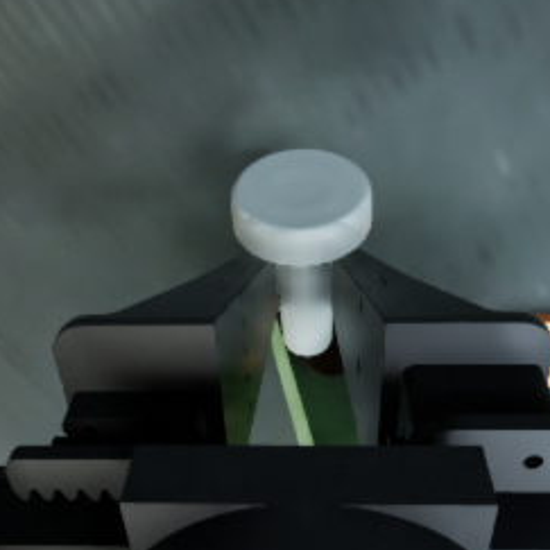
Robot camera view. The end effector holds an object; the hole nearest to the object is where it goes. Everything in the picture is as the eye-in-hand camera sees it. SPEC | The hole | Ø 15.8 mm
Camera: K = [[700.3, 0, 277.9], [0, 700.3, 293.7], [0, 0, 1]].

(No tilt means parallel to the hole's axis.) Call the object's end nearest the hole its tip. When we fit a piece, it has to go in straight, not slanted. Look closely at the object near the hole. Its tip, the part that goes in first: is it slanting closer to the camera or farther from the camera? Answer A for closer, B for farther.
A

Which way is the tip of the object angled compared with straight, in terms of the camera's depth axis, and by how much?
Toward the camera, 3°

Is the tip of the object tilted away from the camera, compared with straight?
No

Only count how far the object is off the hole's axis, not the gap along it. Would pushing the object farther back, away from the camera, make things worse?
Yes

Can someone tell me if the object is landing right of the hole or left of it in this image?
It's landing left of it.

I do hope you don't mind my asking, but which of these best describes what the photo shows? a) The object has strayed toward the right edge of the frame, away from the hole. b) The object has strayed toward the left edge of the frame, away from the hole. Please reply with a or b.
b
